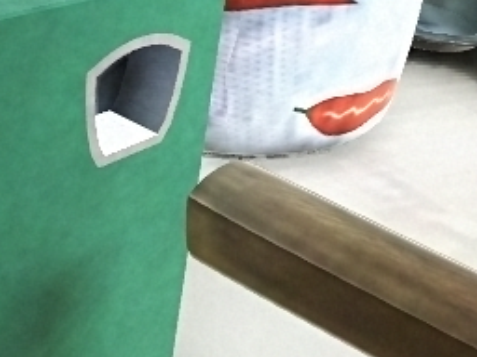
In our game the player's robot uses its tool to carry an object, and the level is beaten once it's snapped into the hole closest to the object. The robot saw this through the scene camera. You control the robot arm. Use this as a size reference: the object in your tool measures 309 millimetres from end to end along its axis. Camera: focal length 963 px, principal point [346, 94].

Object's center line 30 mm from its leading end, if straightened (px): [394, 300]
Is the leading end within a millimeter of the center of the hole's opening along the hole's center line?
No
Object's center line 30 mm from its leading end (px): [395, 300]
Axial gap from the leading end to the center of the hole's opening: 20.0 mm
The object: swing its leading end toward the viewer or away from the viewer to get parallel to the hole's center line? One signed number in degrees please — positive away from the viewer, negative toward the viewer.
1
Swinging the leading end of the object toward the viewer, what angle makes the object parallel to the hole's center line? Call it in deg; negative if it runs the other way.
-1
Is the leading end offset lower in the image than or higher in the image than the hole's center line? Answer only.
Lower
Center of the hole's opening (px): [137, 96]
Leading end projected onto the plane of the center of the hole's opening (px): [111, 149]
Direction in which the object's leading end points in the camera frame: [-0.83, -0.36, 0.42]
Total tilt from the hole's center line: 1°
